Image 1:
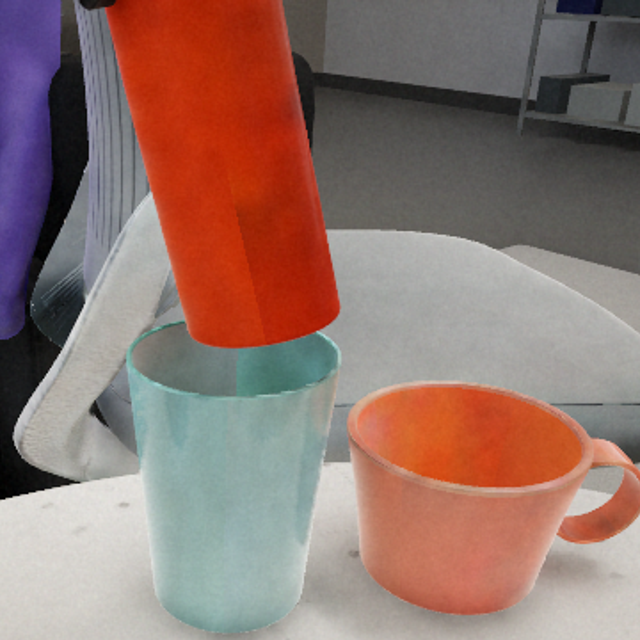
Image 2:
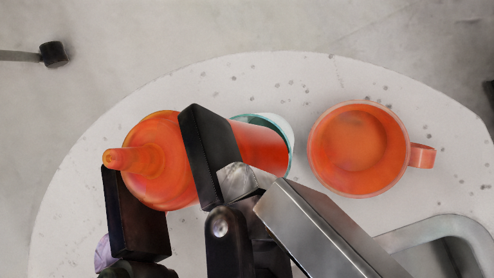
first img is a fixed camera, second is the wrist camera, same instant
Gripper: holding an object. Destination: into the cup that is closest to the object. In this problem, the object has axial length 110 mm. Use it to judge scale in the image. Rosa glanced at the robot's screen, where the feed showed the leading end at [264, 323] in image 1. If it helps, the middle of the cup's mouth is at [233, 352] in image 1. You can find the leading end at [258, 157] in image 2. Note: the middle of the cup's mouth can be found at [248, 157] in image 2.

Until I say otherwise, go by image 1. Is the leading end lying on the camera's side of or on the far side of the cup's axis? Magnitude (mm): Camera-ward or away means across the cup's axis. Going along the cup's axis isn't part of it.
2 mm to the far side

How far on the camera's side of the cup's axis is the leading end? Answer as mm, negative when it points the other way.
-2

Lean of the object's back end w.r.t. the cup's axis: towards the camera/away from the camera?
away

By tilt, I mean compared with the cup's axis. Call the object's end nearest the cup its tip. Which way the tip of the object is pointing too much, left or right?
It points too much to the right.
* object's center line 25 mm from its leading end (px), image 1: [247, 210]
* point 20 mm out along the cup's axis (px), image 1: [235, 265]
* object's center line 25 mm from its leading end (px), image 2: [240, 161]
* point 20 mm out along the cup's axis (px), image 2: [239, 164]
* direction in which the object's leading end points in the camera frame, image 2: [0.36, -0.02, 0.93]
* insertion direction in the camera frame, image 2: [0.21, -0.13, 0.97]
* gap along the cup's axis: 6 mm
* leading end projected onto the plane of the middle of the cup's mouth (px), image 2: [260, 155]
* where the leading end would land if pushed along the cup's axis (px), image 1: [263, 349]

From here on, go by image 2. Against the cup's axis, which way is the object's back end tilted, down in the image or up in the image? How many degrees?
6° up

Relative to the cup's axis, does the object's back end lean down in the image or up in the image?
up
